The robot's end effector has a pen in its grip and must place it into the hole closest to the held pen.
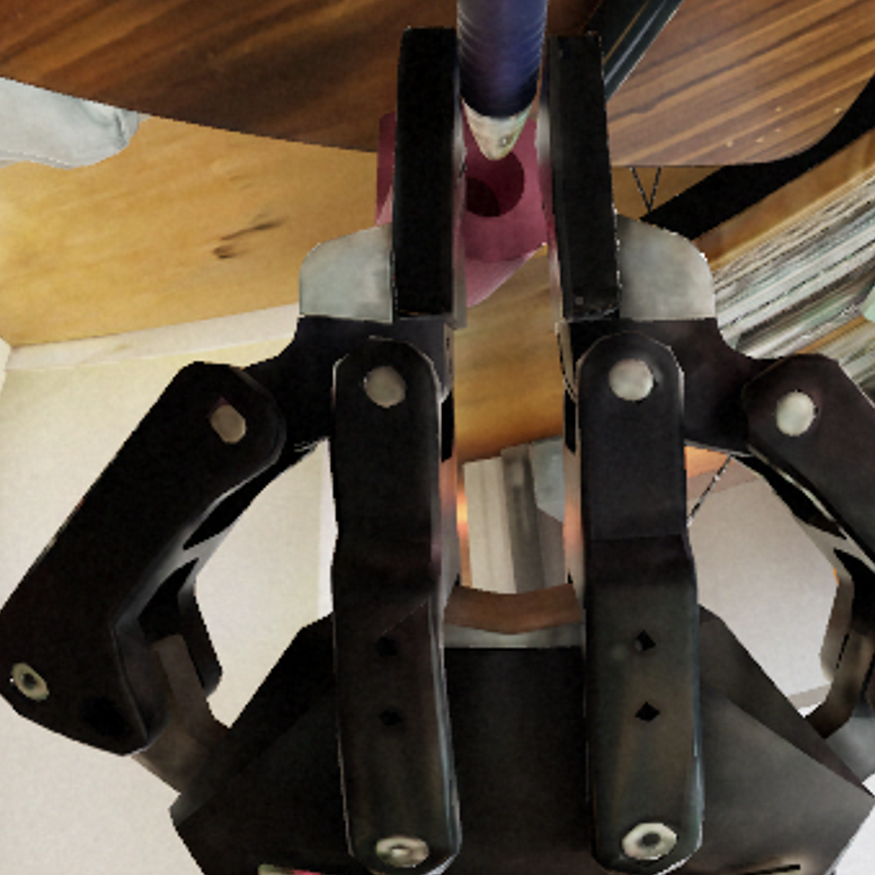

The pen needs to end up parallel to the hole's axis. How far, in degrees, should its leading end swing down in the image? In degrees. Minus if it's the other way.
-6
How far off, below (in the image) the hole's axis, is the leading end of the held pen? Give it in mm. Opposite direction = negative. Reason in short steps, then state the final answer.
Leading end at x=495, y=150, hole at x=487, y=178
Gap along the axis ≈ 4.0 mm
Pushed straight in, it lands at x=489, y=159
Its miss has a component of 19.4 px up in the image
Scale that way ≈ 5.75 px/mm
Offset = 19.4 / 5.75 = 3.4 mm
=> -3.4
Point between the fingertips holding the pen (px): x=499, y=63
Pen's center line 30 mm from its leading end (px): x=500, y=36
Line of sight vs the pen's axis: 29 degrees
